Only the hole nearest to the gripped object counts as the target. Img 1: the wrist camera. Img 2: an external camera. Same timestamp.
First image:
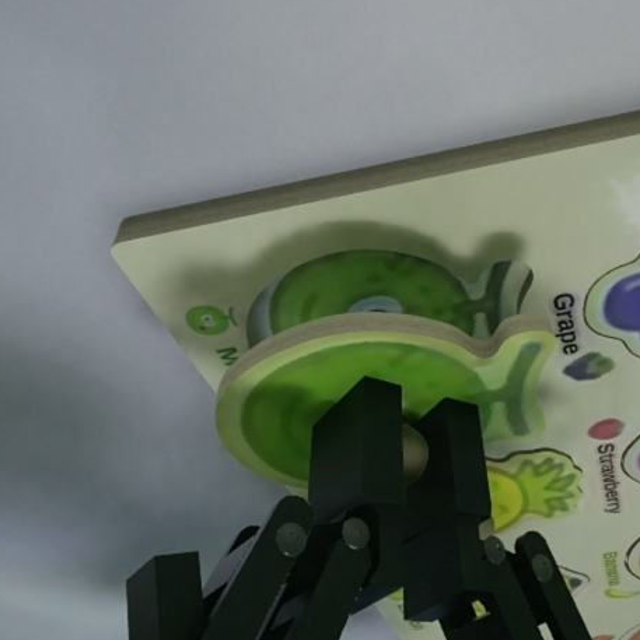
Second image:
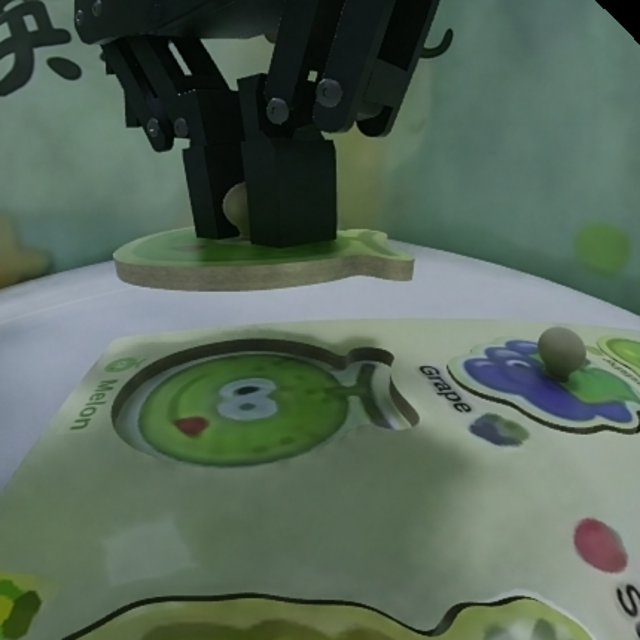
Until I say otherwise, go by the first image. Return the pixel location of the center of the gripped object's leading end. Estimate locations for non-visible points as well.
(399, 394)
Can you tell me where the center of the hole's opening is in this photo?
(401, 336)
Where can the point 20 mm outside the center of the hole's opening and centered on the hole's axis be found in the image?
(403, 414)
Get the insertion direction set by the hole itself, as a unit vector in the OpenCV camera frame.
[-0.11, -0.69, 0.72]
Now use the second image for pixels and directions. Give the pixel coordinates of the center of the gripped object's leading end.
(270, 254)
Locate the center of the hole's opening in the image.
(270, 380)
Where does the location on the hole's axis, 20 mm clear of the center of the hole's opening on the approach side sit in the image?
(264, 283)
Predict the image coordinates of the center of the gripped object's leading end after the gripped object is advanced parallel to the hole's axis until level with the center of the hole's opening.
(276, 357)
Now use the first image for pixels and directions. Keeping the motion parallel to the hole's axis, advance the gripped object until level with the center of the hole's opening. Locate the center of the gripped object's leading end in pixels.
(397, 297)
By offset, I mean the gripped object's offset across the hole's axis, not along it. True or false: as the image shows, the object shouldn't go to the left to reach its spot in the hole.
True
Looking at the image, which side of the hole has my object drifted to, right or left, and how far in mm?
Left, 0.6 mm
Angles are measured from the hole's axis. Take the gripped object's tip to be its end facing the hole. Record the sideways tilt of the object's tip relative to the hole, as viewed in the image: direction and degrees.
Left, 4°
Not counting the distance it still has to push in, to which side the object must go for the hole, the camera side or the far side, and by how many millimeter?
To the far side, 12.4 mm.
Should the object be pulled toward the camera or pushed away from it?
pushed
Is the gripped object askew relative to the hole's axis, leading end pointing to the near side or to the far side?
Near side
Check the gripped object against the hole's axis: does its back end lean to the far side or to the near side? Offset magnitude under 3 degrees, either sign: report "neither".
Far side
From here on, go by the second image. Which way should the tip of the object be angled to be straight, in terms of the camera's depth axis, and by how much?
Toward the camera, 4°
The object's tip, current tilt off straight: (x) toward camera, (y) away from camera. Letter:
y
